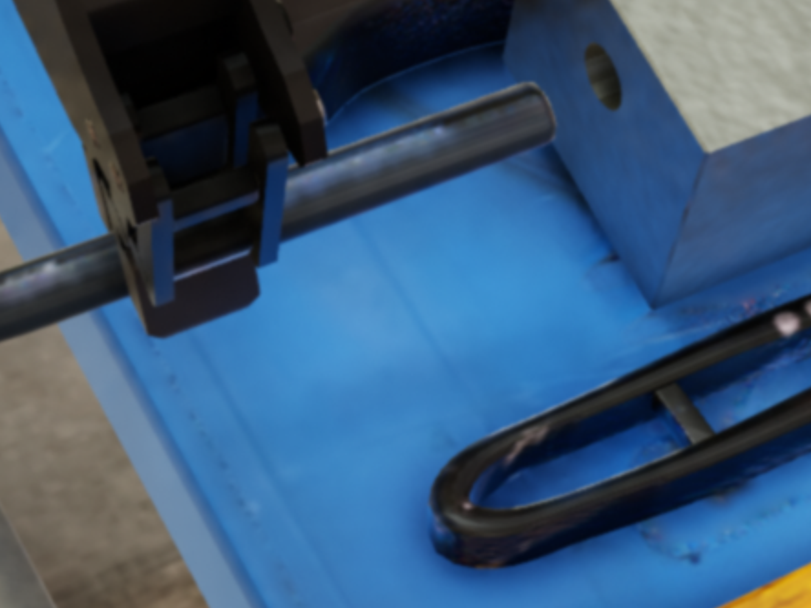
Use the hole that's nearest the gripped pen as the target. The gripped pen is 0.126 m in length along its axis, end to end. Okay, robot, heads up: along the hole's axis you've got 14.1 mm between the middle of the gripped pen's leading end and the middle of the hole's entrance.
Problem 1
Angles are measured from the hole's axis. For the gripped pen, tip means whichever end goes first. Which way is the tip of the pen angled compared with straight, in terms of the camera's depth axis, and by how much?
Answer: Toward the camera, 7°
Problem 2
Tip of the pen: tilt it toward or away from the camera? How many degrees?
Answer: Away, 7°
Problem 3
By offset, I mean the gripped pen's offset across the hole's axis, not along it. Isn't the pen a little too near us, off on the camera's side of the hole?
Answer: Yes
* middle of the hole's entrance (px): (603, 77)
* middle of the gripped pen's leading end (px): (547, 110)
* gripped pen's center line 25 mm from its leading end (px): (400, 163)
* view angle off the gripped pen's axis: 77°
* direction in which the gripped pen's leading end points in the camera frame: [0.90, -0.34, 0.26]
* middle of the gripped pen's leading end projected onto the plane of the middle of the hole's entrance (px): (624, 82)
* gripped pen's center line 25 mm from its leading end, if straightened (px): (405, 161)
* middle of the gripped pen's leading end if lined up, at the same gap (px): (527, 104)
